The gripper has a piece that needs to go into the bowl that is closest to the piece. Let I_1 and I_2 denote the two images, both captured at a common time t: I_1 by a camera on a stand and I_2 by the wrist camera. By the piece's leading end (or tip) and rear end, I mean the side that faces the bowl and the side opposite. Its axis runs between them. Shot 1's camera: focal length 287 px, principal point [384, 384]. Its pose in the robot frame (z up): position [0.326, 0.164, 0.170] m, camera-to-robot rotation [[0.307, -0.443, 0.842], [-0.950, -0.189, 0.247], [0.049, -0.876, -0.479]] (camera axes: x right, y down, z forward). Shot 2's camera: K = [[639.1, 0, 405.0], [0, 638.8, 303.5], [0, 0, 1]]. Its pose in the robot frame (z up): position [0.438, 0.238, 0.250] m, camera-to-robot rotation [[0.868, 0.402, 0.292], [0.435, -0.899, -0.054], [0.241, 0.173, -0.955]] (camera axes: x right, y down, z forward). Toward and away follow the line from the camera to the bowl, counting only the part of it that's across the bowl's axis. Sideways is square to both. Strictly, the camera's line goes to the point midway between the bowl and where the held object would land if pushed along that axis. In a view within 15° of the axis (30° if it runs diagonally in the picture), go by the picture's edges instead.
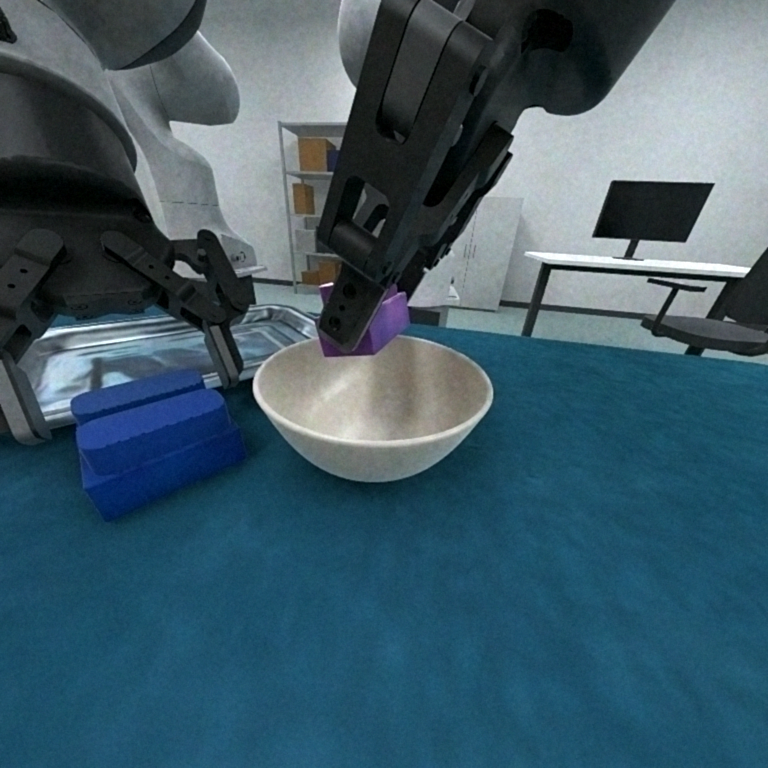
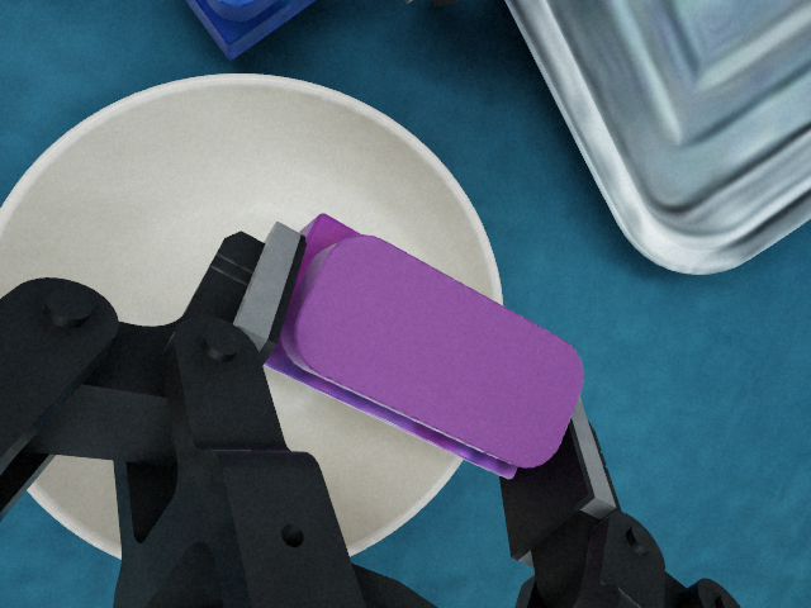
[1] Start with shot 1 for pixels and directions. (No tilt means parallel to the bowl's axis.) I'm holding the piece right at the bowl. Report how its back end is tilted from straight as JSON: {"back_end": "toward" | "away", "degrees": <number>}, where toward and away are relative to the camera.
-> {"back_end": "away", "degrees": 6}
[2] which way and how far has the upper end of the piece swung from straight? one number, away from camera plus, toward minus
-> +6°
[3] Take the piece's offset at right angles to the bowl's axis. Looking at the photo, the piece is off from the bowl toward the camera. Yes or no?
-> No
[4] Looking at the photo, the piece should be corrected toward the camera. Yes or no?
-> Yes
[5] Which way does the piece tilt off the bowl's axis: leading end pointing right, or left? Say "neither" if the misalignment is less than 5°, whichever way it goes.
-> Right
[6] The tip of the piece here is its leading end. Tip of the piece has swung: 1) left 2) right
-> 2
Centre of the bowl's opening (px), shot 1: [375, 369]
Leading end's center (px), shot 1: [372, 339]
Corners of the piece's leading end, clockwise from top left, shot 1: [323, 358], [370, 328], [411, 324], [375, 355]
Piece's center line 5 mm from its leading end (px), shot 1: [370, 331]
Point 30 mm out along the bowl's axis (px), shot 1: [377, 312]
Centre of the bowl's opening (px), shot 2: [261, 345]
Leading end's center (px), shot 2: [388, 350]
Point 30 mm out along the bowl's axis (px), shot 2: [266, 384]
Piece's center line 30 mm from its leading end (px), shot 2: [441, 355]
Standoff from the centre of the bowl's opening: 6.0 mm
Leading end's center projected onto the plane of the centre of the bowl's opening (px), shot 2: [383, 344]
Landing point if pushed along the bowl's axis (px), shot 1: [372, 348]
